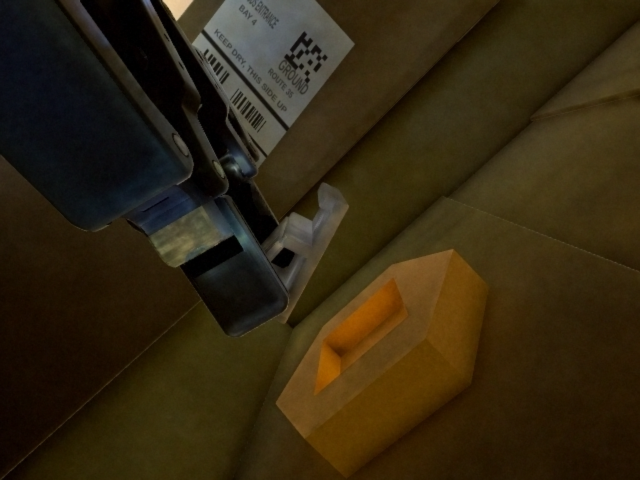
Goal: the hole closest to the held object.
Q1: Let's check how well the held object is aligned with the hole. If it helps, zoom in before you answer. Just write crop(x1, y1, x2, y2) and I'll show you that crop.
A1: crop(120, 90, 510, 480)
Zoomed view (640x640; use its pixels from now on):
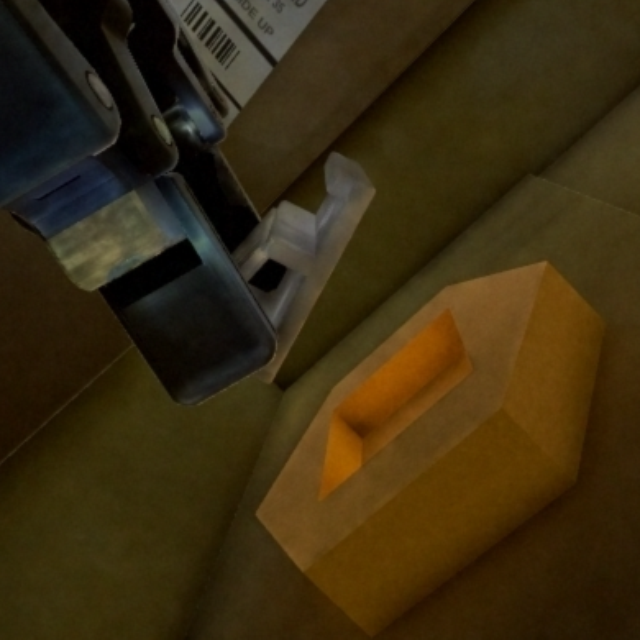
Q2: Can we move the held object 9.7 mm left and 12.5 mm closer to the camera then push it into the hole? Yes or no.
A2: No. That move goes the wrong way. Swing the held object's back end 18° right, pivoting on its leading end. Shift the held object 9.7 mm left and 12.5 mm farther from the camera. Then push it straight in.
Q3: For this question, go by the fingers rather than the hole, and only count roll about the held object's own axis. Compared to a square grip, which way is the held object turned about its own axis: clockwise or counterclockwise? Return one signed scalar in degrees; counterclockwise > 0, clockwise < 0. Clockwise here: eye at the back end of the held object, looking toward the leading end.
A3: 1
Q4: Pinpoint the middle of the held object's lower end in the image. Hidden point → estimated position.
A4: [321, 261]
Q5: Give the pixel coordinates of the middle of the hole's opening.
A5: [391, 393]
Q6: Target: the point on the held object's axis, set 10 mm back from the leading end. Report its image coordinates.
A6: [279, 240]
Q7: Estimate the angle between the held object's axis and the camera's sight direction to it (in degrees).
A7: 83
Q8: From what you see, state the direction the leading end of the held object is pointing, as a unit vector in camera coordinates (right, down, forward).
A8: [0.88, 0.45, 0.12]
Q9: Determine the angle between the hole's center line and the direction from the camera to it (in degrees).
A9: 72
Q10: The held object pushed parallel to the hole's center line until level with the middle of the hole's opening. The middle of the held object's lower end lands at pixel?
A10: [433, 375]
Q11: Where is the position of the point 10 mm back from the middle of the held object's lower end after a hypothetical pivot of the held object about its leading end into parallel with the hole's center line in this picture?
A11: [288, 228]
